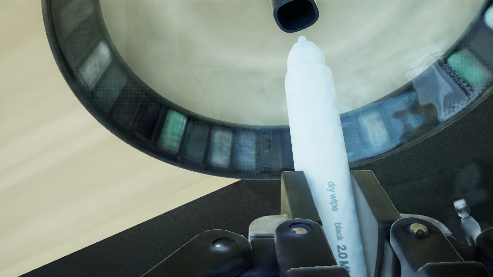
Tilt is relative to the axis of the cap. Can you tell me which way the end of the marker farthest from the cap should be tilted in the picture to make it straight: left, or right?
Right
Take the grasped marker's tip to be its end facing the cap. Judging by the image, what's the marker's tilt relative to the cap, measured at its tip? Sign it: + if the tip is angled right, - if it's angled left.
4°
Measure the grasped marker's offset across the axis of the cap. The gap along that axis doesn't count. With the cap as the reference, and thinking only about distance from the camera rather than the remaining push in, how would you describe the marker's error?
Further from the camera than the target
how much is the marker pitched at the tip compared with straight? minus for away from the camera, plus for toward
-2°
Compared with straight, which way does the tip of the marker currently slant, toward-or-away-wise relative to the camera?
Away from the camera
